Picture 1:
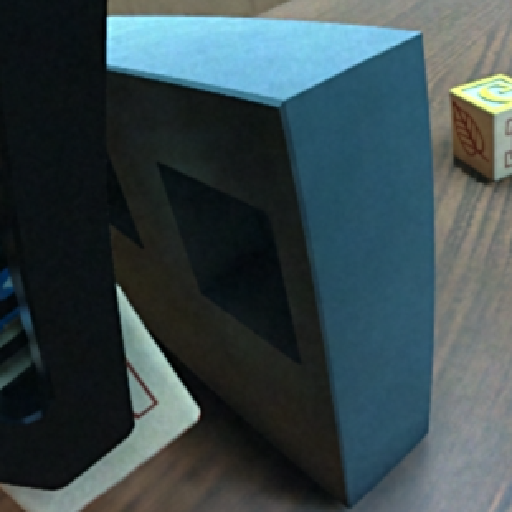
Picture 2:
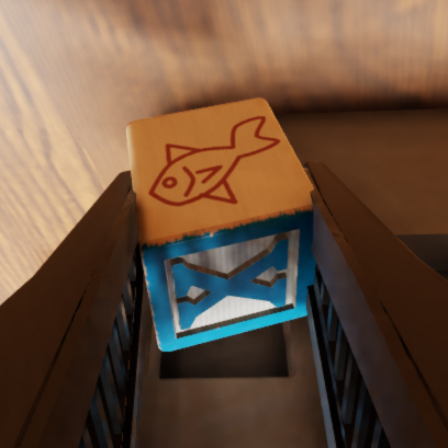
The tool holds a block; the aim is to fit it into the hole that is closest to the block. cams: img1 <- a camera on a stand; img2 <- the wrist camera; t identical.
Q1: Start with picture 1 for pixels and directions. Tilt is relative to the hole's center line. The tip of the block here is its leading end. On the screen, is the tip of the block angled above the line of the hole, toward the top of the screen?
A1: Yes

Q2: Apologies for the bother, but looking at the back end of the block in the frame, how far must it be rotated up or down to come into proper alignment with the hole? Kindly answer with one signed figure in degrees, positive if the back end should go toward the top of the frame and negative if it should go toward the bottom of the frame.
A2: +4°

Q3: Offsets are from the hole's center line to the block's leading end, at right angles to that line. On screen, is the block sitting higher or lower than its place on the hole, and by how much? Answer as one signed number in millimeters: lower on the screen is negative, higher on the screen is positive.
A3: +2.2 mm

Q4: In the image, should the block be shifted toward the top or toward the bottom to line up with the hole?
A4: Toward the bottom

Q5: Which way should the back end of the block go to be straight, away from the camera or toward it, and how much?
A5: Toward the camera, 3 degrees.

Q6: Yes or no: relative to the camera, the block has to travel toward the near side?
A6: No

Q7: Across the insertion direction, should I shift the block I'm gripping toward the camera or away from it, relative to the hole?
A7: I should shift it away from the camera.
